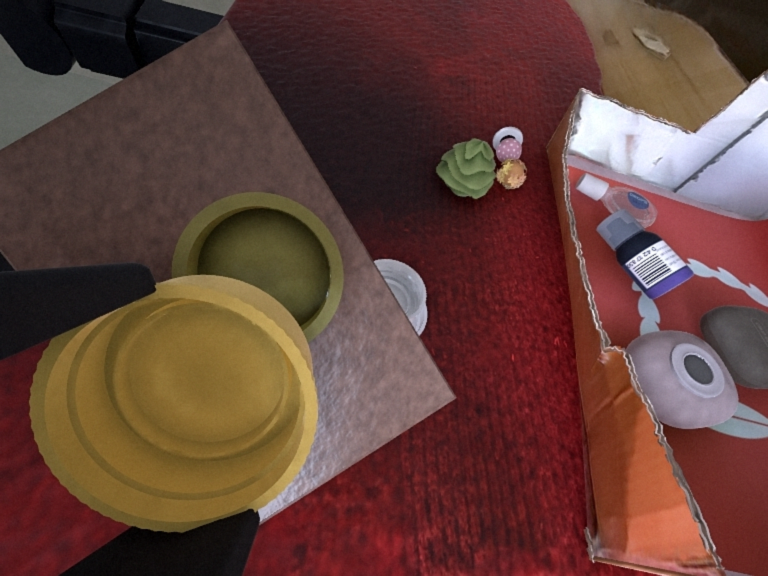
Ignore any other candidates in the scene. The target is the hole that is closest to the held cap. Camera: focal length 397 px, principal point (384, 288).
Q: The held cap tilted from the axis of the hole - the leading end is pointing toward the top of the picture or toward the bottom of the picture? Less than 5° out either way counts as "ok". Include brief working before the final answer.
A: Leading end at (212, 371)
10 mm back along its center line: (189, 404)
If it were straight, that would be at (189, 399)
The difference has a component of 4.9 px toward the bottom of the picture
At about 7.6 px/mm, that's 4.9 / 7.6 = 0.6 mm
Its tail end leans asin(0.6 / 10) = 3° that way, so its leading end points toward the top of the picture
So: ok
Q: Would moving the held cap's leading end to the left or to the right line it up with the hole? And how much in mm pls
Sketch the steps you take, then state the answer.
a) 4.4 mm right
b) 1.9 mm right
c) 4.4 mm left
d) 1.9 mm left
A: Leading end at (212, 371), hole at (260, 277)
Gap along the axis ≈ 34.6 mm
Pushed straight in, it lands at (253, 320)
Its miss has a component of 8.6 px to the left
Scale that way ≈ 4.43 px/mm
Offset = 8.6 / 4.43 = 1.9 mm
So: b
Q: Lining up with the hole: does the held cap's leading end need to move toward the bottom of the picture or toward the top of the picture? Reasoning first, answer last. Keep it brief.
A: Leading end at (212, 371), hole at (260, 277)
Gap along the axis ≈ 34.6 mm
Pushed straight in, it lands at (253, 320)
Its miss has a component of 43.2 px toward the bottom of the picture
Scale that way ≈ 4.22 px/mm
Offset = 43.2 / 4.22 = 10.2 mm
So: up
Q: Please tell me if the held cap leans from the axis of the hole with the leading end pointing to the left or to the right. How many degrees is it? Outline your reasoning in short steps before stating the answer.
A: Leading end at (212, 371)
10 mm back along its center line: (189, 404)
If it were straight, that would be at (189, 399)
The difference has a component of 0.3 px to the left
At about 8.47 px/mm, that's 0.3 / 8.47 = 0.0 mm
Its tail end leans asin(0.0 / 10) = 0° that way
So: 0°
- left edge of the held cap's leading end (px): (103, 376)
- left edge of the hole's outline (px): (186, 278)
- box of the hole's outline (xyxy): [186, 206, 330, 344]
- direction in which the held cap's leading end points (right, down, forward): [-0.14, -0.20, 0.97]
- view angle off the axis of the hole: 11°
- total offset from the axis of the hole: 10.4 mm
